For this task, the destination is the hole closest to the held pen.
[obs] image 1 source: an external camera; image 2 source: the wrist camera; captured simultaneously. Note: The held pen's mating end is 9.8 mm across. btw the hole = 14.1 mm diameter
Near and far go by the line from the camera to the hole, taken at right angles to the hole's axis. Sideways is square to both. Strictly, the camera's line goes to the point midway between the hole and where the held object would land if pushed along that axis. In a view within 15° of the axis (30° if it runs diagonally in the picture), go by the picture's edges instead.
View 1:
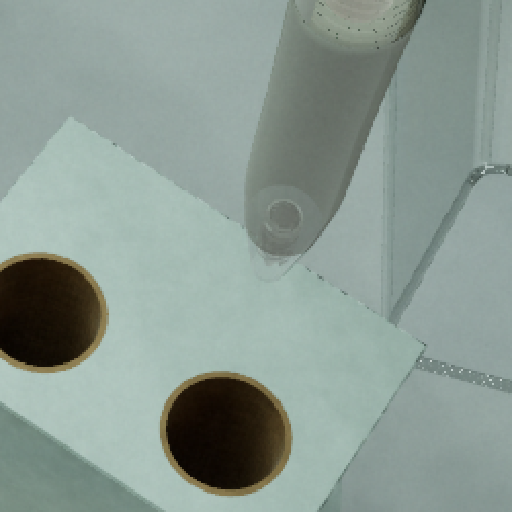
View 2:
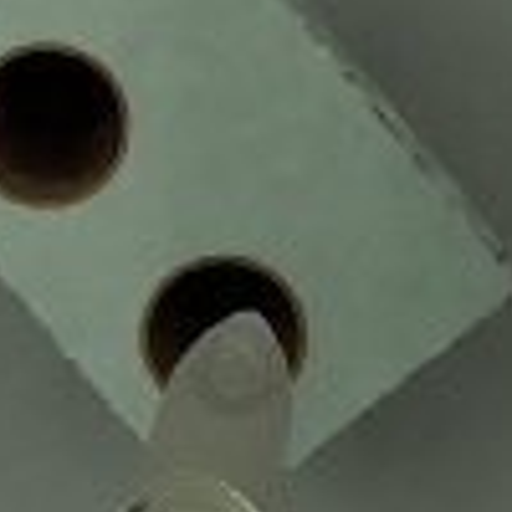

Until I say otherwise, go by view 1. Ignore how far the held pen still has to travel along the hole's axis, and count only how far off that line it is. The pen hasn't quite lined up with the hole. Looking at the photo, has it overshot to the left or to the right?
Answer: It has overshot to the left.

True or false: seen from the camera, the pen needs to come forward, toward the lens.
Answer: True

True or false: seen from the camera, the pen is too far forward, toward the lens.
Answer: False

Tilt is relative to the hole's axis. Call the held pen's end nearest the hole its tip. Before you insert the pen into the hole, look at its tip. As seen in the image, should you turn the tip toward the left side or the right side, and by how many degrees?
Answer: The left side, 3 degrees

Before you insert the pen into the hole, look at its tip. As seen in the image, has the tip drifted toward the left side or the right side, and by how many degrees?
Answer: The right side, 3 degrees

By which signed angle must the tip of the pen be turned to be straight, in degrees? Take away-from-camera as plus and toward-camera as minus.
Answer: -5°
